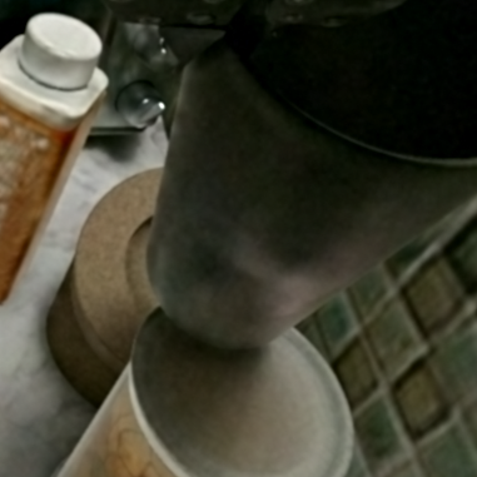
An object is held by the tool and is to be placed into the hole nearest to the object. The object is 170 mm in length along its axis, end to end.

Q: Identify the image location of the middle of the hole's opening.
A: (188, 269)
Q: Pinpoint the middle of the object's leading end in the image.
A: (224, 268)
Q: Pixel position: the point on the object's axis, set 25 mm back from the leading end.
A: (239, 245)
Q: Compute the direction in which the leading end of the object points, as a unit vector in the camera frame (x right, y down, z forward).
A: [-0.07, 0.46, 0.88]
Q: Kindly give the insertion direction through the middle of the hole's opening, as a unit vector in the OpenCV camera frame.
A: [-0.07, 0.38, 0.92]
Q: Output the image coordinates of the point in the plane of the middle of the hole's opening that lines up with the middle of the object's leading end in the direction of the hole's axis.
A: (179, 319)
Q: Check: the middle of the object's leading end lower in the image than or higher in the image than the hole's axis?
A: lower
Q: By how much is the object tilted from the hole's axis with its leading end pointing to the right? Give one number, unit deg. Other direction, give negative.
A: 0
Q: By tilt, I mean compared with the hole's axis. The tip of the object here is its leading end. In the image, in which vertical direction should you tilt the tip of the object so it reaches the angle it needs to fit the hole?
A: Up
